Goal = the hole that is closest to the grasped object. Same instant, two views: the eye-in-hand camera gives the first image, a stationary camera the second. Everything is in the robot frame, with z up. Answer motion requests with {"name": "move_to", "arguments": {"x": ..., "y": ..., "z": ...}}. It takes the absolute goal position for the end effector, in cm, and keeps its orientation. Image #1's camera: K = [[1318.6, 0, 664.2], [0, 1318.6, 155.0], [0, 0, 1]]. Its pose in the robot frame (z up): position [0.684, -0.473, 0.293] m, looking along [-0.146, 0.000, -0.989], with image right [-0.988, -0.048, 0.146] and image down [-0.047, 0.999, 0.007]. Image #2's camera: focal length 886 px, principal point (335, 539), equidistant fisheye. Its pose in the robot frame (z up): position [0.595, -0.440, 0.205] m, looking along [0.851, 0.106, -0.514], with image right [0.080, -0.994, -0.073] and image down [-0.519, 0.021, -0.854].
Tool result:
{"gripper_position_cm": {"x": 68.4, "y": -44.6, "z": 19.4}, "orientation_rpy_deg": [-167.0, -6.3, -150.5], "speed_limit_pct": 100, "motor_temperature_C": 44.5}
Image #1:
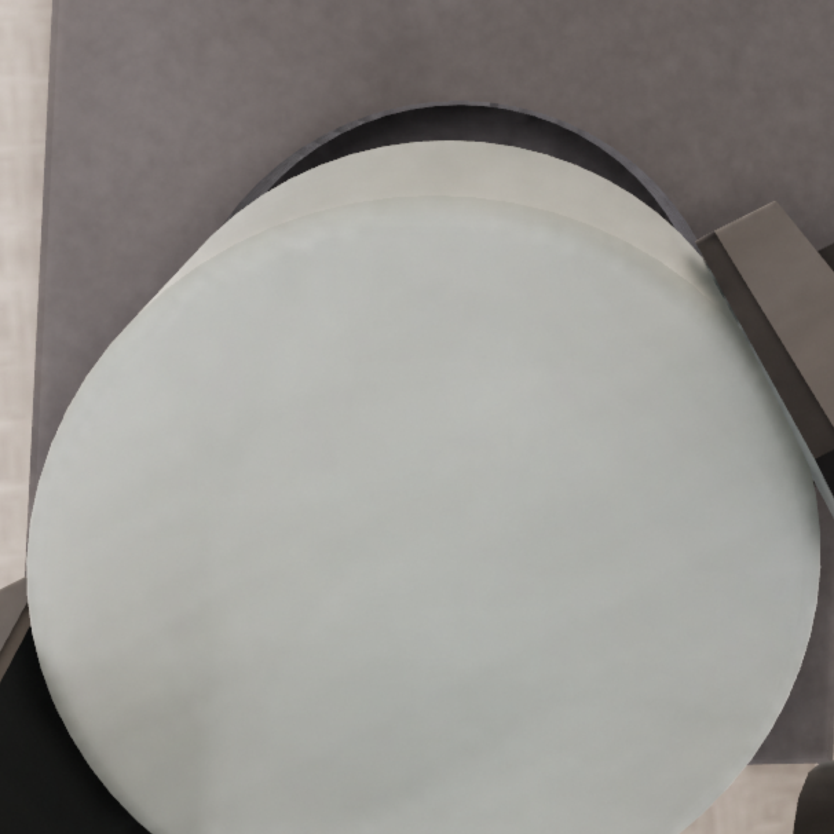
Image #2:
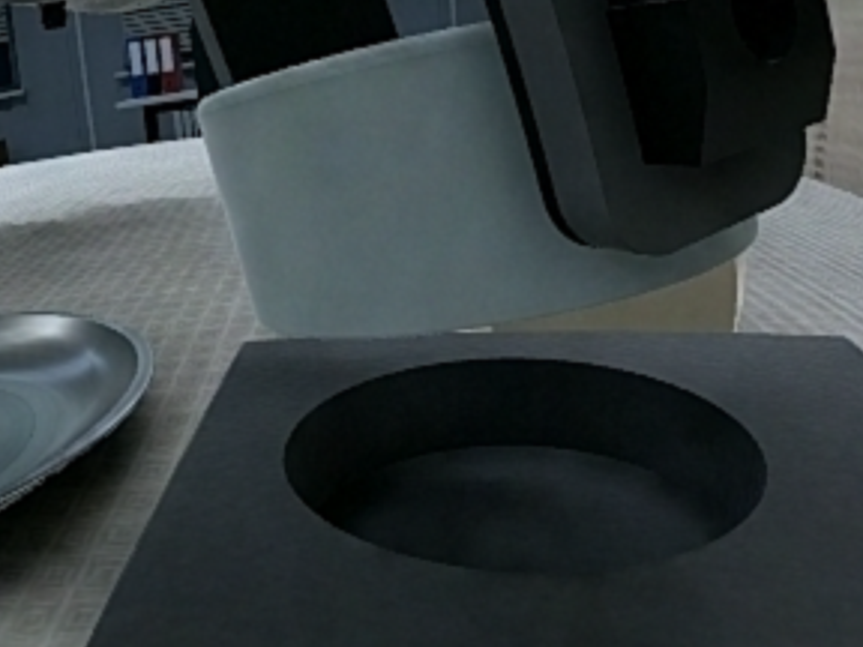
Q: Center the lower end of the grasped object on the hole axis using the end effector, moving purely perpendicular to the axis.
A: {"name": "move_to", "arguments": {"x": 68.4, "y": -44.9, "z": 19.4}}
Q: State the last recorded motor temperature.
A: 44.5 C
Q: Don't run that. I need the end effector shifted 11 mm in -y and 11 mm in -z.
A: {"name": "move_to", "arguments": {"x": 68.4, "y": -45.7, "z": 18.3}}
